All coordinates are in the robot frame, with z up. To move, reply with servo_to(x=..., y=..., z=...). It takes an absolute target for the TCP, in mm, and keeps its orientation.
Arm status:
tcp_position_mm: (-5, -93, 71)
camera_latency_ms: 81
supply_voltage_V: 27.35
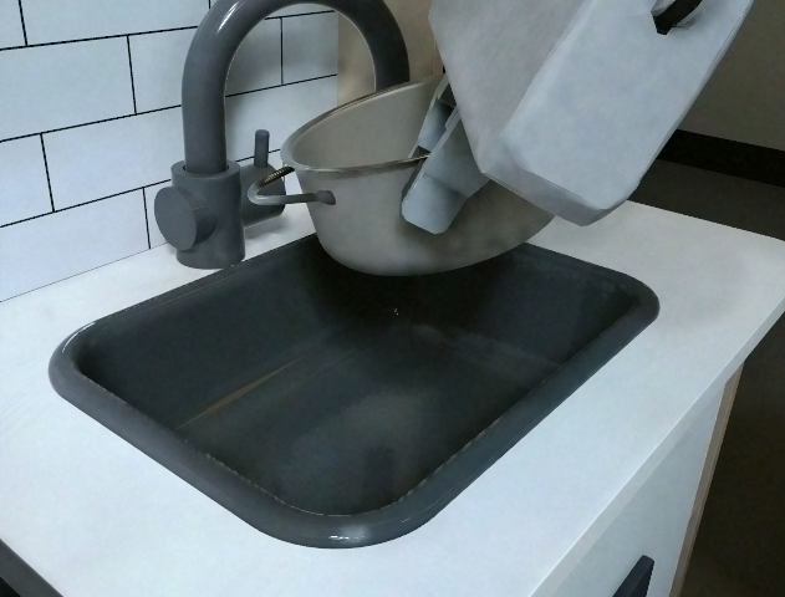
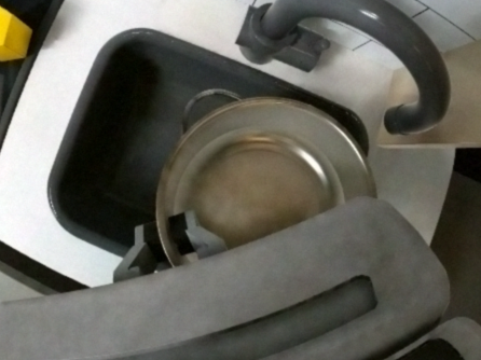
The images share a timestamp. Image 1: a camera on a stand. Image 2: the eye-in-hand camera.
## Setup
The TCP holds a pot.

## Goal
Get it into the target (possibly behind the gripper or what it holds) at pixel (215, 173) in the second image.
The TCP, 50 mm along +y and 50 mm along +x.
servo_to(x=45, y=-43, z=71)

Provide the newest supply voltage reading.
27.35 V
